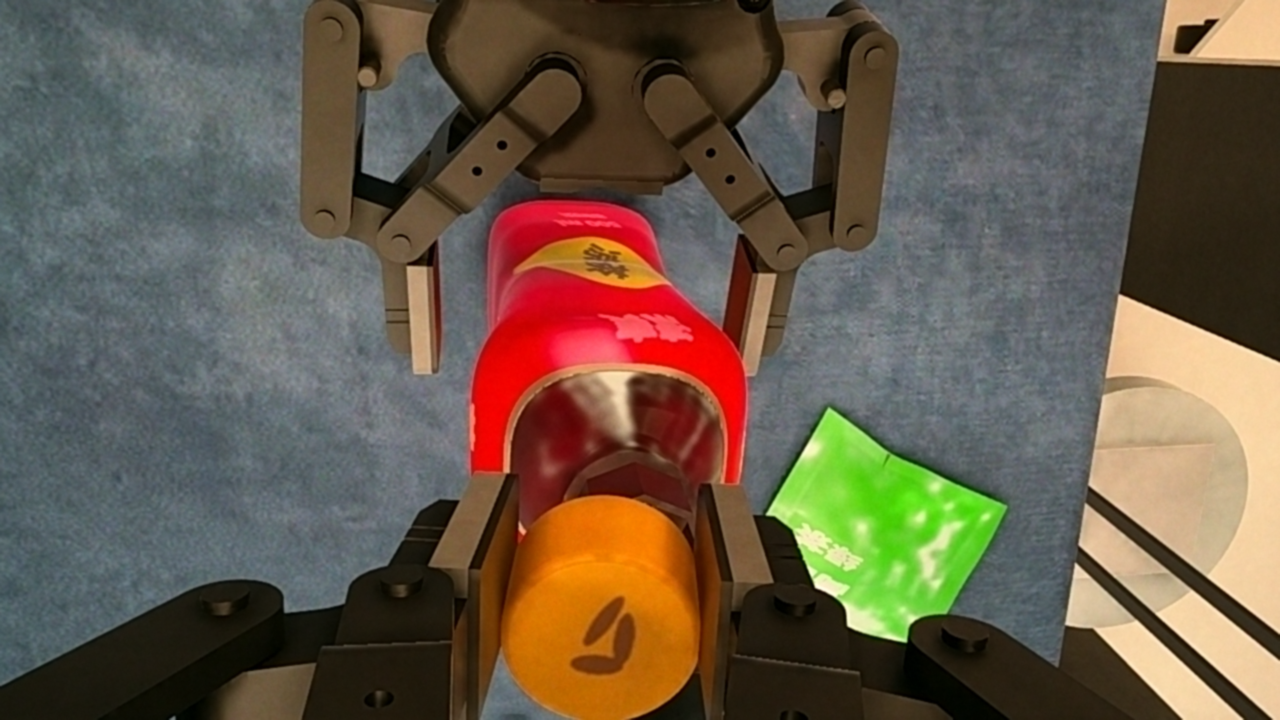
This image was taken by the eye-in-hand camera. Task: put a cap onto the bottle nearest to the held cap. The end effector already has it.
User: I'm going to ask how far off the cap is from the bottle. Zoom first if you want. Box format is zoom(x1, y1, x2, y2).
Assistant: zoom(330, 300, 750, 720)
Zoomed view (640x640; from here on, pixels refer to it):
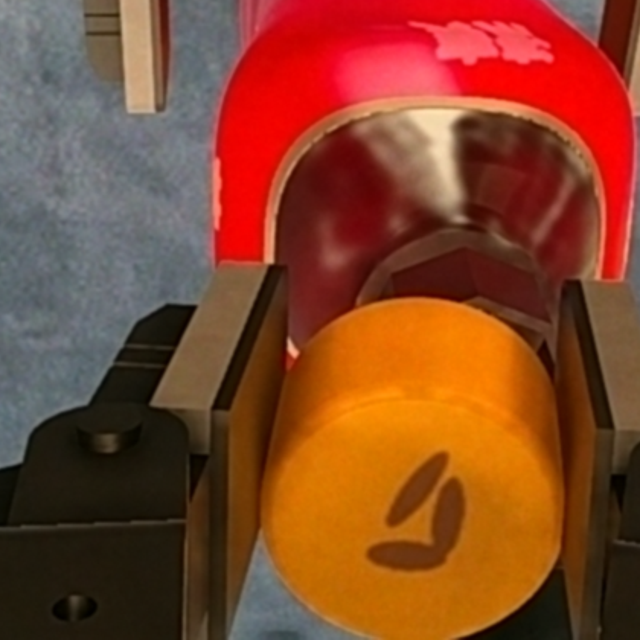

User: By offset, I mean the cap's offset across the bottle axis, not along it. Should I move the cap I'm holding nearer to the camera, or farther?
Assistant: I should move it farther.

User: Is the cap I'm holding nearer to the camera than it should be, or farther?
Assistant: It's nearer than it should be.

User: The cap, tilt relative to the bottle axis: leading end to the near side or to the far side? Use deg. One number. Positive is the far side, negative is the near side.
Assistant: 0

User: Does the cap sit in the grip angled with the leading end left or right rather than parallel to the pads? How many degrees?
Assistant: left, 1°

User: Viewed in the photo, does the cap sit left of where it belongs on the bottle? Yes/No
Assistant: Yes

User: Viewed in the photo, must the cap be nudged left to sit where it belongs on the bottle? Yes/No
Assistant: No

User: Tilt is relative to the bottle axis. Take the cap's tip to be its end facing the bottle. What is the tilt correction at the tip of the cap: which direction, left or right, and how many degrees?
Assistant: Left, 7°

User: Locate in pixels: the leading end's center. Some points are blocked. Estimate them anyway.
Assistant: (417, 422)

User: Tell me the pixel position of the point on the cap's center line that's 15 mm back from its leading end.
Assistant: (413, 505)

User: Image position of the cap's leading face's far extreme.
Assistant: (443, 539)

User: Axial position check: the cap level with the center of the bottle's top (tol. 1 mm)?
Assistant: no

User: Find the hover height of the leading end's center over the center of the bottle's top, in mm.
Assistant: 12.9 mm

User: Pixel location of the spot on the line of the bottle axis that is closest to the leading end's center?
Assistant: (487, 453)

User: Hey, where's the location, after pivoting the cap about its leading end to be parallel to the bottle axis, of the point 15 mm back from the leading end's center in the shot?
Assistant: (431, 502)

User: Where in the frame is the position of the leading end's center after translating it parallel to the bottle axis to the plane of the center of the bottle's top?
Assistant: (407, 364)
